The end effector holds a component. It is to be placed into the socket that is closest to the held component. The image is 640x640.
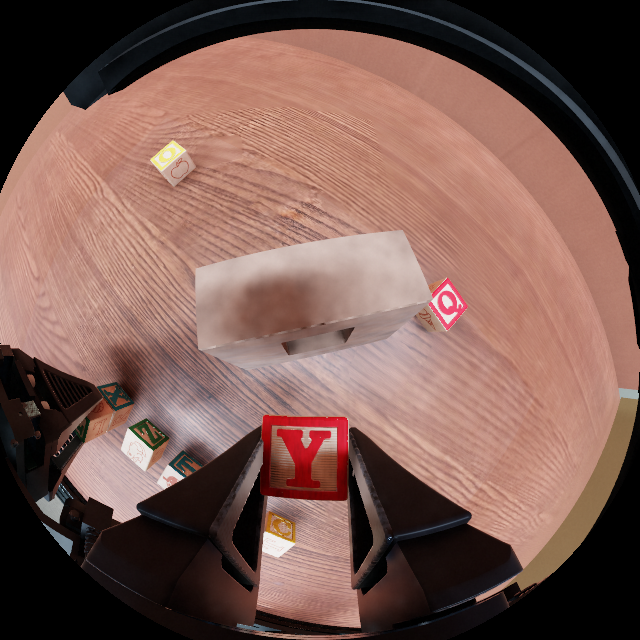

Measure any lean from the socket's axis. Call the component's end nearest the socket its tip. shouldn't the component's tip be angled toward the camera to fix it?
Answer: yes
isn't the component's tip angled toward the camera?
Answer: no
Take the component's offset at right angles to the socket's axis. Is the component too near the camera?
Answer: Yes
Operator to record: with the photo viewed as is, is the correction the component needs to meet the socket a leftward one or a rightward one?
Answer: Rightward
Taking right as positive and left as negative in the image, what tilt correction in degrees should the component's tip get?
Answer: -13.8°
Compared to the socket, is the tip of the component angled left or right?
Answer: Right.
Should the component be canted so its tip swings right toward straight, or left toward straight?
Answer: Left
